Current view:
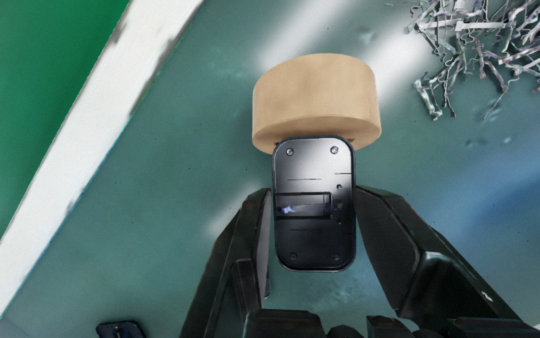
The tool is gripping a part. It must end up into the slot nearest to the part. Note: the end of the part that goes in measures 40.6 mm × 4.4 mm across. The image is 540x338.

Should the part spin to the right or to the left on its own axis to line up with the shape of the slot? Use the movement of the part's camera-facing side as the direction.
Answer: left
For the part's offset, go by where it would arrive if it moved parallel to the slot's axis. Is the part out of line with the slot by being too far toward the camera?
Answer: Yes
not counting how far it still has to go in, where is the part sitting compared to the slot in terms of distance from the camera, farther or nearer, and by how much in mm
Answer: nearer, 16 mm
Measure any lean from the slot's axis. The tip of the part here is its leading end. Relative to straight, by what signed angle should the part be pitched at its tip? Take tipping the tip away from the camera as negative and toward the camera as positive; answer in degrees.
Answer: -16°
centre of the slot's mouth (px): (312, 142)
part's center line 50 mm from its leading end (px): (314, 234)
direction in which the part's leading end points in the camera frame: [-0.04, -1.00, -0.08]
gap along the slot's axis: 2 mm
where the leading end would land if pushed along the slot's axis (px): (311, 132)
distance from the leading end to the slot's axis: 16 mm
